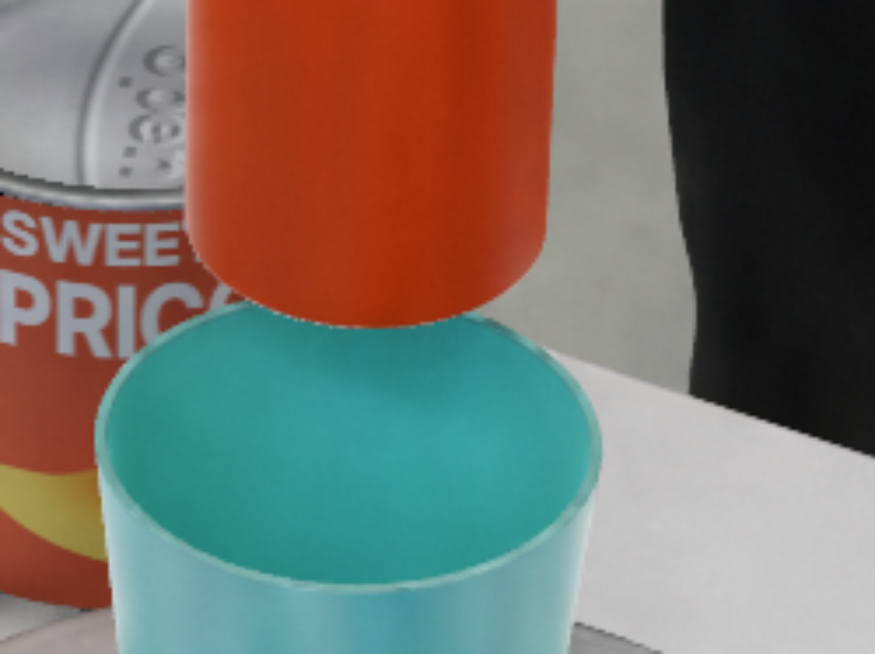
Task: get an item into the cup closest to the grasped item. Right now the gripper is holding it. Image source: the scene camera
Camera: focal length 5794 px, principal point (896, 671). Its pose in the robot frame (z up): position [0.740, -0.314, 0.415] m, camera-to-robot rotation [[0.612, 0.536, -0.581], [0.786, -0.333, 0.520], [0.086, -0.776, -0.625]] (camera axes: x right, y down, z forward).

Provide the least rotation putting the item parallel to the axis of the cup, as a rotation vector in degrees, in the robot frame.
[-1, 0, 0]
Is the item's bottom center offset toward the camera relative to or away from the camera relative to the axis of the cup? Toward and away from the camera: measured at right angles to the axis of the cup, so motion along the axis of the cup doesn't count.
Away
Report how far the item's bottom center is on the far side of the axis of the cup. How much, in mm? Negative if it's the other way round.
14
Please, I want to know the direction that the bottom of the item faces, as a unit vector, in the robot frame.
[-0.01, 0.01, -1.00]
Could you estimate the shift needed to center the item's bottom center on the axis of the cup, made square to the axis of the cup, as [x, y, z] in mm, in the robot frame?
[10.9, -8.6, 0.0]
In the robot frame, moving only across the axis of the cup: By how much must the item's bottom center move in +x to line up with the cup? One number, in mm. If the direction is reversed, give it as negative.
11
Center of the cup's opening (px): (350, 434)
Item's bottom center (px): (365, 226)
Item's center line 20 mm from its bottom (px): (371, 52)
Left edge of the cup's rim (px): (106, 425)
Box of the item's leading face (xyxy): [185, 124, 545, 333]
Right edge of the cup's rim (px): (591, 443)
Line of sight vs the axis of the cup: 53.2°
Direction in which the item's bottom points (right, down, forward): [-0.08, 0.77, 0.64]
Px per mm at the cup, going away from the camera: 6.2
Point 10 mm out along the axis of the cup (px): (352, 350)
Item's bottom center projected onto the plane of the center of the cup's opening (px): (361, 350)
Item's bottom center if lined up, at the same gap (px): (354, 309)
